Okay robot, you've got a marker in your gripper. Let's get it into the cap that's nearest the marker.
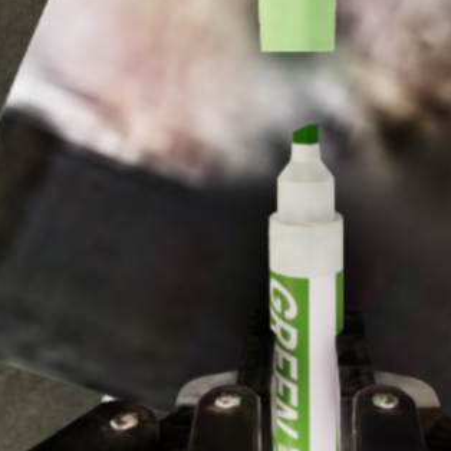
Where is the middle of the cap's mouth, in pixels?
[297, 51]

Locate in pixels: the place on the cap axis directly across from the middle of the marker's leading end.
[298, 120]

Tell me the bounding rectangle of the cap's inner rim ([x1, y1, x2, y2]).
[269, 50, 326, 51]

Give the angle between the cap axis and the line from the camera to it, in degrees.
90

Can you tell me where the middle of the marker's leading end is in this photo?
[307, 123]

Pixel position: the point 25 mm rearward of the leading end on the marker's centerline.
[307, 231]

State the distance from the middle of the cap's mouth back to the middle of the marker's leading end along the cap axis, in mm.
16.3

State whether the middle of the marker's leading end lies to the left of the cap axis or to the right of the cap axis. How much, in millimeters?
1.9 mm right

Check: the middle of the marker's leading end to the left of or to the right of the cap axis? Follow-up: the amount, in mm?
1.9 mm right

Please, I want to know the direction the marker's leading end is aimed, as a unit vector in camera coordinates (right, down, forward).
[-0.01, -0.99, -0.15]

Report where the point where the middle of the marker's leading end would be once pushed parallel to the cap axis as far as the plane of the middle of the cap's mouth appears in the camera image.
[306, 50]

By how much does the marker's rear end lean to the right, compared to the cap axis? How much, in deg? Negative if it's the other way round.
-1

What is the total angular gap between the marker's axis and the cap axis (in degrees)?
1

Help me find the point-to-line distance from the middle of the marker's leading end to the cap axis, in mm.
9.6
